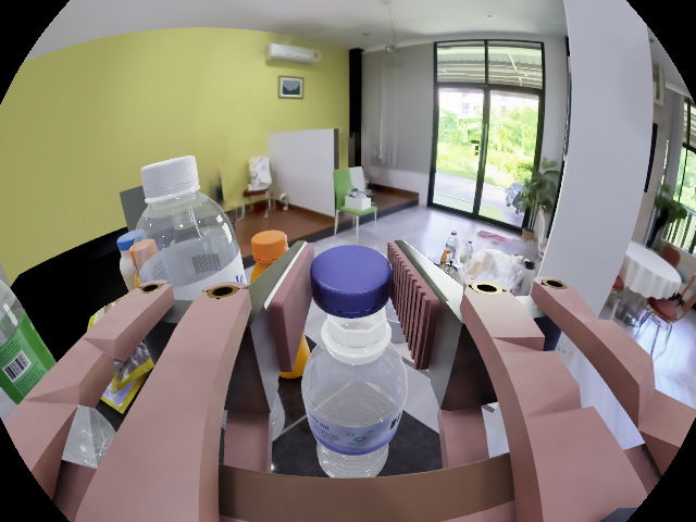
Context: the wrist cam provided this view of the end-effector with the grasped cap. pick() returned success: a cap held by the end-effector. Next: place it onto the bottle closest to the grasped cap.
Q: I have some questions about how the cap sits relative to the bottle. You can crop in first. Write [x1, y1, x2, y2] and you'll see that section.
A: [280, 240, 410, 370]
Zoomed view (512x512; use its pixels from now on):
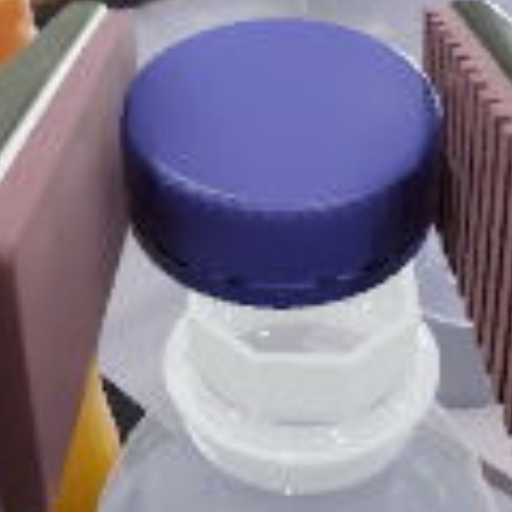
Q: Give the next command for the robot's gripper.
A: Swing the cap's upper end 7 deg away from the camera, pivoting on its lower end. Move the cap 2.5 mm right. Then slide it straight on.
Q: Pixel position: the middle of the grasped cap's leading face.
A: (280, 193)
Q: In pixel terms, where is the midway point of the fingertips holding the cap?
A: (279, 98)
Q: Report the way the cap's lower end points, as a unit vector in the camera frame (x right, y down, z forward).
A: [0.01, 0.81, 0.58]
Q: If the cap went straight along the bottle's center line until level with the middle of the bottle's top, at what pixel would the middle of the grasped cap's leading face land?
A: (280, 284)
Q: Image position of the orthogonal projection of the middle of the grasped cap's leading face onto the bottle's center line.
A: (305, 194)
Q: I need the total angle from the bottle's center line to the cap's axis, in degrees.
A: 7 deg
